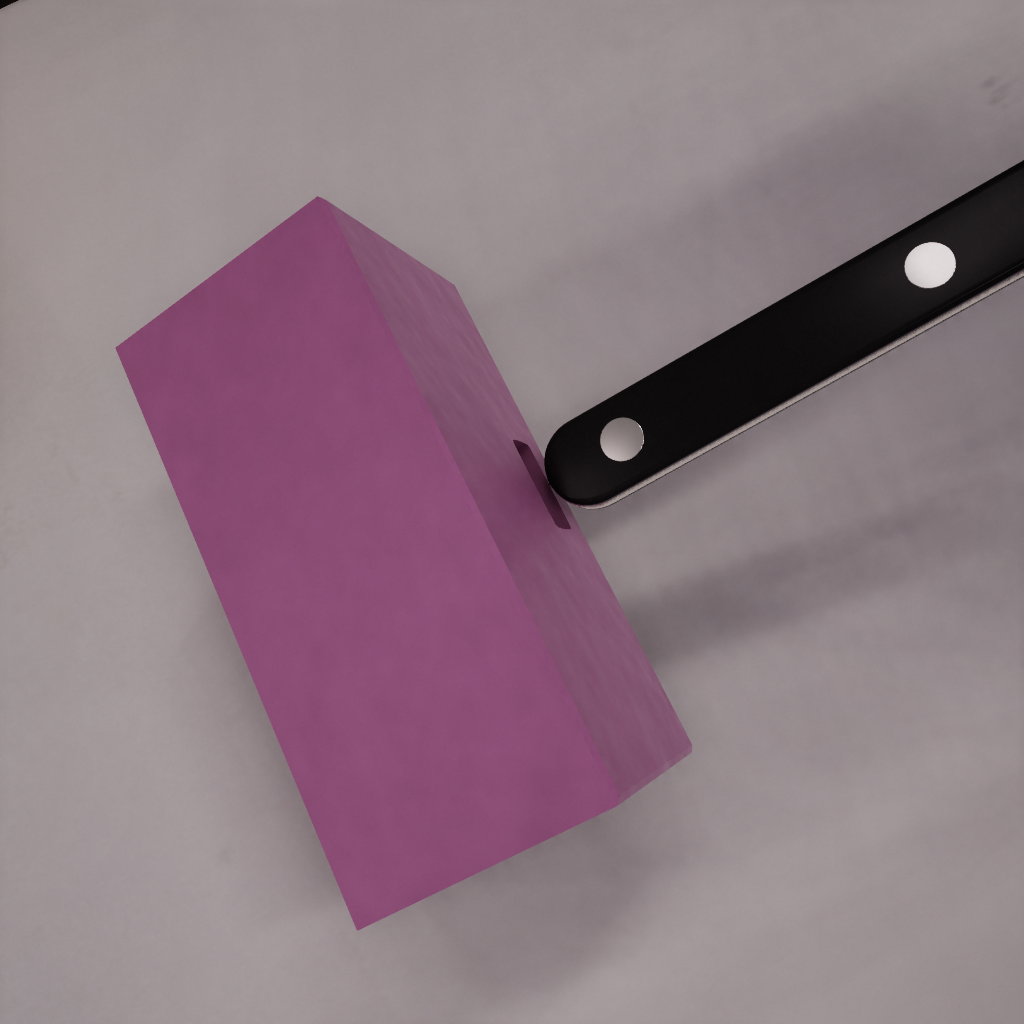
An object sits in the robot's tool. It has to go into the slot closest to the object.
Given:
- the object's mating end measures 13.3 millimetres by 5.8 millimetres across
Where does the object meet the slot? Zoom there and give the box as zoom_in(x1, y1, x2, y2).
zoom_in(420, 170, 870, 620)
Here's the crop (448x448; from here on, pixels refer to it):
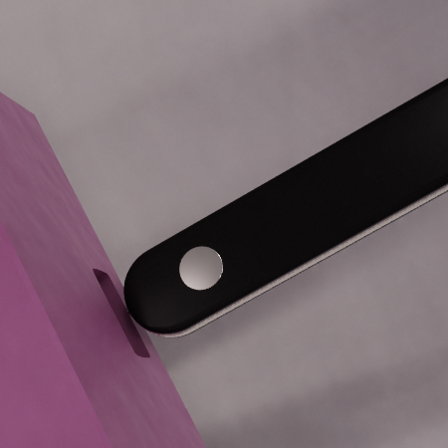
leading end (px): (131, 313)
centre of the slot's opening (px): (121, 313)
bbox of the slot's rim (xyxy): [90, 266, 152, 358]
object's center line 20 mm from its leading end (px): (251, 246)
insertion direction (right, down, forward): [-0.82, 0.49, 0.28]
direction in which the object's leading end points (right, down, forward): [-0.85, 0.48, 0.23]
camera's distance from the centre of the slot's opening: 15.0 cm
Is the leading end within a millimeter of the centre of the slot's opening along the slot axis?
yes
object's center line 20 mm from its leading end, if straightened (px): (249, 243)
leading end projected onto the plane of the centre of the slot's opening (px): (126, 316)
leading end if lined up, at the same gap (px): (126, 310)
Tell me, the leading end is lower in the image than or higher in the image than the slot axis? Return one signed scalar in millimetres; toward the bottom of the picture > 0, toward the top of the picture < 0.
0.8
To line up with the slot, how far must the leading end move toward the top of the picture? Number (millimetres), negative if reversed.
0.8
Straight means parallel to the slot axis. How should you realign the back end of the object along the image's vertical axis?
Tilt it up
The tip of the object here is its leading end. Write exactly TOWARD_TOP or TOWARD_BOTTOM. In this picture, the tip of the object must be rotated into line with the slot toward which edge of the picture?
TOWARD_BOTTOM
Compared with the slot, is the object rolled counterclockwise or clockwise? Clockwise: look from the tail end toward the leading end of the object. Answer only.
clockwise
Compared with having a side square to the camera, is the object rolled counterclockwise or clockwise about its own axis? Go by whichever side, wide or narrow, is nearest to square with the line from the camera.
clockwise
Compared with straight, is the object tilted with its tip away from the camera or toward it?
It's tilted with its tip toward the camera.
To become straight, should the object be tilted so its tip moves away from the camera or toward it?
It should be tilted so its tip moves away from the camera.
